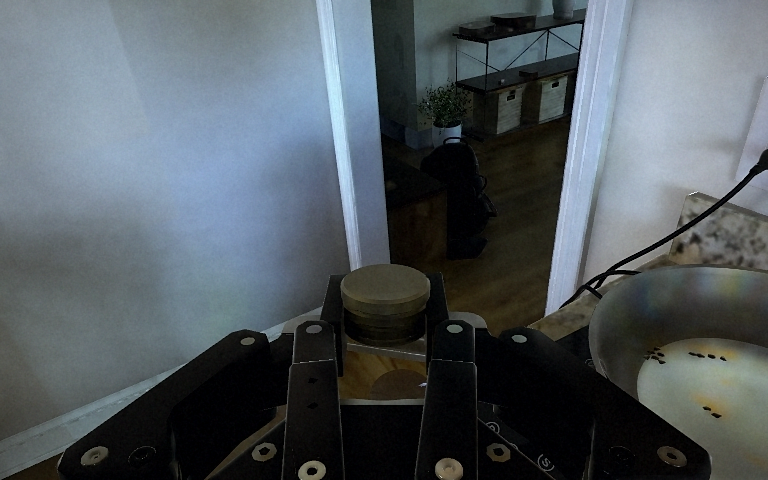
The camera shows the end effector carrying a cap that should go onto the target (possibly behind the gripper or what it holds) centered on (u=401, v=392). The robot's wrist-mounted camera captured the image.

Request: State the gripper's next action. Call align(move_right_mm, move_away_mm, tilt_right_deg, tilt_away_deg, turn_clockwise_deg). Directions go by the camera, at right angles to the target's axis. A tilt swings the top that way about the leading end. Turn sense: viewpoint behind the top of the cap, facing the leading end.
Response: align(3.8, -0.5, -4, -11, 0)
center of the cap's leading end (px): (385, 323)
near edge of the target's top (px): (403, 419)
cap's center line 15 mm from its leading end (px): (385, 285)
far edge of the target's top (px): (399, 368)
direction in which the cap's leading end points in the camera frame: [0.01, 0.94, 0.35]
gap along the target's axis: 36 mm
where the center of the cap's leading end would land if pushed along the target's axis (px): (391, 392)
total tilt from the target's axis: 12°
